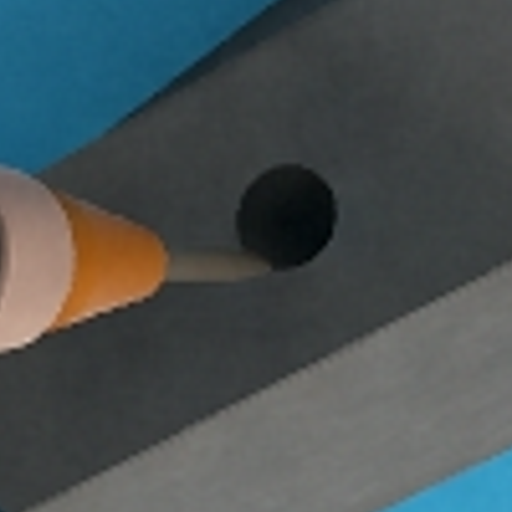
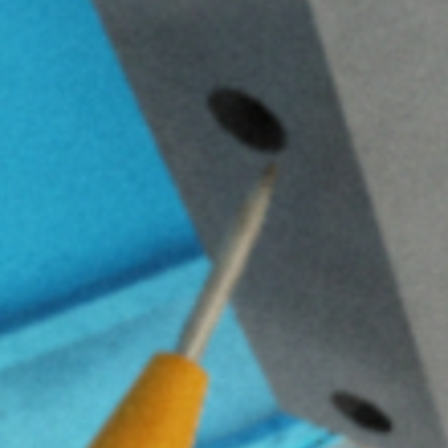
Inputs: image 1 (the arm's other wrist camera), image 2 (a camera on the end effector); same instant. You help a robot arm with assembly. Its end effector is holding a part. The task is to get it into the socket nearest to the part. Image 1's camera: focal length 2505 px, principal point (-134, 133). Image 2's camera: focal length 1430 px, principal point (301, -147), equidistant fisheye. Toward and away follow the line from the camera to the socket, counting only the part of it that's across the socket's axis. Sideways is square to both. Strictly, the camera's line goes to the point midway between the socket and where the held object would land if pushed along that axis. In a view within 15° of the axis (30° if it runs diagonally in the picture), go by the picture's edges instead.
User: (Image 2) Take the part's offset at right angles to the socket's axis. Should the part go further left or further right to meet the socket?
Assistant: left

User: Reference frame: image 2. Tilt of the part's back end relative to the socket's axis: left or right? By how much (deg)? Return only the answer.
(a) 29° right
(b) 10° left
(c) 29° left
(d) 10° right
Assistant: d

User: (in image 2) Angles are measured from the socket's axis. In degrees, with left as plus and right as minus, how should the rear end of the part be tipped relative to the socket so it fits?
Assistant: +10°

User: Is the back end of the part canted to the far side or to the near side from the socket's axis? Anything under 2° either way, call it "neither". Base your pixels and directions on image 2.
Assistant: neither

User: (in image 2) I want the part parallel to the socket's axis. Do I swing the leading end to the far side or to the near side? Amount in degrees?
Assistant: 1° to the far side
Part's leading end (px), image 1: (266, 265)
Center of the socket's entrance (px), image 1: (285, 217)
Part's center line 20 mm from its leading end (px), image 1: (120, 261)
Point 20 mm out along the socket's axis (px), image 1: (157, 152)
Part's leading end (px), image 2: (273, 163)
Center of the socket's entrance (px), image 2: (247, 120)
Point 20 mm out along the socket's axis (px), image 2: (102, 313)
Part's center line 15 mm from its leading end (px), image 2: (198, 329)
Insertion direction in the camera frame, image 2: [0.50, -0.61, 0.61]
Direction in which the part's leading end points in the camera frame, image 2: [0.36, -0.71, 0.61]
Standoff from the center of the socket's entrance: 1.8 mm
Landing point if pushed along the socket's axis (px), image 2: (285, 147)
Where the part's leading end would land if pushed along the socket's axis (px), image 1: (277, 270)
